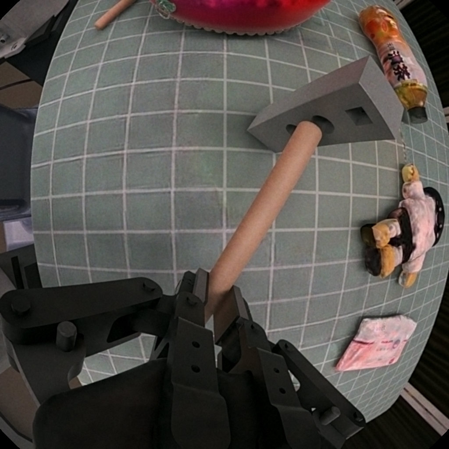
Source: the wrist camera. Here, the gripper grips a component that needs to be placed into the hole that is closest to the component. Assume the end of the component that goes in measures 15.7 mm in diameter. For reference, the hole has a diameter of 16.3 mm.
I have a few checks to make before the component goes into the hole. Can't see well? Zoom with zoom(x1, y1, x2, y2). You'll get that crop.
zoom(270, 60, 390, 180)
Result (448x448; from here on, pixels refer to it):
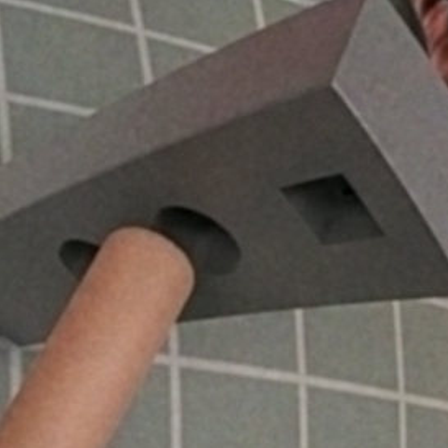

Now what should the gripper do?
Swing the component's back end 5.3° nearer to the camera, pivoting on its leading end. Move the component 4.8 mm to the right. Then push it straight in.

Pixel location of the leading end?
[157, 249]

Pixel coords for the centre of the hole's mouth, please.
[195, 241]

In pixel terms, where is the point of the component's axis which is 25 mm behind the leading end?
[87, 372]

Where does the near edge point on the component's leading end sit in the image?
[166, 231]

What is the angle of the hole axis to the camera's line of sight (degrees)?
54.7°

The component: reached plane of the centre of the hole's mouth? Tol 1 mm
No

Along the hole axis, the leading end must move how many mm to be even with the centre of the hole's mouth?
5.8 mm

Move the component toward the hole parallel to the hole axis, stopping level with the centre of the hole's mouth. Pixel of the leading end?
[170, 225]

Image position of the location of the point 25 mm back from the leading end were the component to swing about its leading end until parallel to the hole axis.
[89, 367]

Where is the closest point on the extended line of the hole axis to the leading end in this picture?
[182, 265]

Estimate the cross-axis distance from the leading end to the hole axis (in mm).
4.8 mm

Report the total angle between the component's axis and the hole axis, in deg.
5.3°
